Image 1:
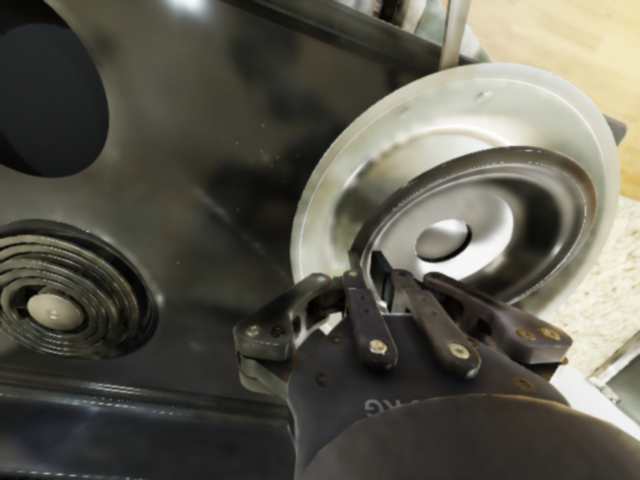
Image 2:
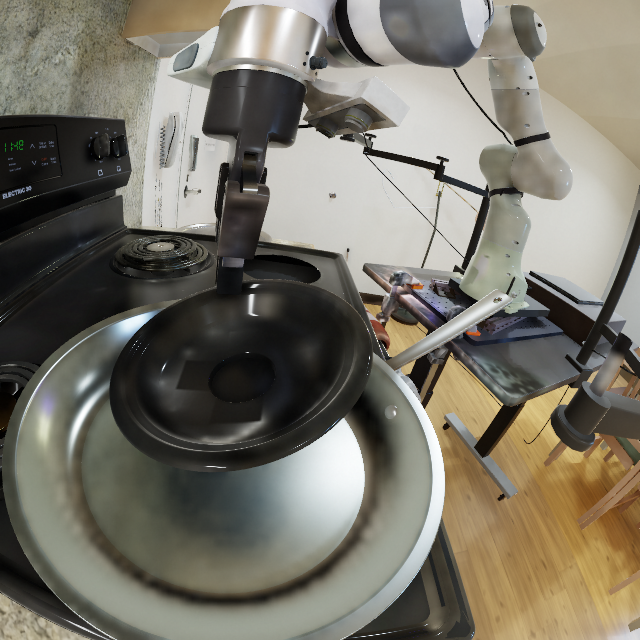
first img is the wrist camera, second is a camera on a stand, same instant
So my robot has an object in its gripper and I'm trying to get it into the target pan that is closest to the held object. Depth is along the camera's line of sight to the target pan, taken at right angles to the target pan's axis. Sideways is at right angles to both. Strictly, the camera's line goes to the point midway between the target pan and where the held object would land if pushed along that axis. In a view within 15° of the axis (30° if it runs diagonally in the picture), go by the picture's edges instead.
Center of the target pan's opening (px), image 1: (449,250)
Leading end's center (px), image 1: (440,239)
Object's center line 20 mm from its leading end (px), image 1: (451,253)
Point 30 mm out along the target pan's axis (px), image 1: (470,264)
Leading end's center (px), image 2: (242,380)
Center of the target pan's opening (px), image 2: (224,408)
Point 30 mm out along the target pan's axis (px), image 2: (223,375)
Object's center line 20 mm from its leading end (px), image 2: (236,359)
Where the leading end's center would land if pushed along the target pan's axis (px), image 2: (242,389)
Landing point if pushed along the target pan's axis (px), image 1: (435,236)

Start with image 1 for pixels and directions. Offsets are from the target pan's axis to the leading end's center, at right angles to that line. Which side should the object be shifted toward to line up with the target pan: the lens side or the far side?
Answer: the far side

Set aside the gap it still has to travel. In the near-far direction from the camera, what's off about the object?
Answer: It's too near the camera.

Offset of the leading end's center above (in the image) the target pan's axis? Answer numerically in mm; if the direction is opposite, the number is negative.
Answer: 3

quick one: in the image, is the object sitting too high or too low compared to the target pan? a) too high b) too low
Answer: a

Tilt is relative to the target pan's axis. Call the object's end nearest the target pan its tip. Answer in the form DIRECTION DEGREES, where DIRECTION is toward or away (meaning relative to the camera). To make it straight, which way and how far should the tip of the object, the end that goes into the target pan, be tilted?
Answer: away 8

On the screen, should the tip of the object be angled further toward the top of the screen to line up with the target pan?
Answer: No
